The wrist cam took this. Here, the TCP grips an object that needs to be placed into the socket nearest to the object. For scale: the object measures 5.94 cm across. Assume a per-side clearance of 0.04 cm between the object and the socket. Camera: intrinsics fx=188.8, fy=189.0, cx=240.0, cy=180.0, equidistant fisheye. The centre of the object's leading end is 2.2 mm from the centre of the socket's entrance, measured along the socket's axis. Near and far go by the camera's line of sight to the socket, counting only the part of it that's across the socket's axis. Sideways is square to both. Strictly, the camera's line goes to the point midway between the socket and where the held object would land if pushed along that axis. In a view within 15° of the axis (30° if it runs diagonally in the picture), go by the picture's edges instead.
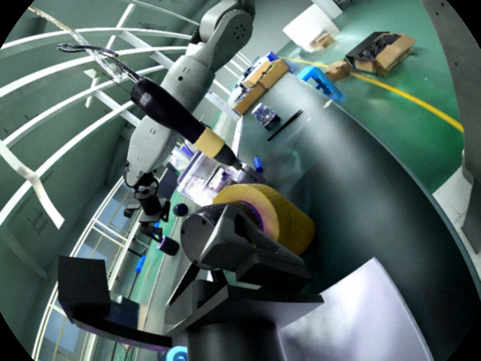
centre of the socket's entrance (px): (239, 226)
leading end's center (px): (239, 226)
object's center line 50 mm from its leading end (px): (210, 238)
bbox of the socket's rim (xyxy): [218, 200, 263, 252]
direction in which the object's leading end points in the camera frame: [0.51, -0.03, 0.86]
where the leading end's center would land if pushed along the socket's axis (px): (240, 225)
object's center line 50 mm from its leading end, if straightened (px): (207, 236)

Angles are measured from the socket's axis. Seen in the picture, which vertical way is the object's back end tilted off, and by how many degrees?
Down, 2.6°

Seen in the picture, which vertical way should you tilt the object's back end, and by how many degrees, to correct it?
Up, 2.6°

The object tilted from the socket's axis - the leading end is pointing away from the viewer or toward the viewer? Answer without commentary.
away

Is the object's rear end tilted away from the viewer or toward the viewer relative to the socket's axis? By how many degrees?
toward, 2.1°
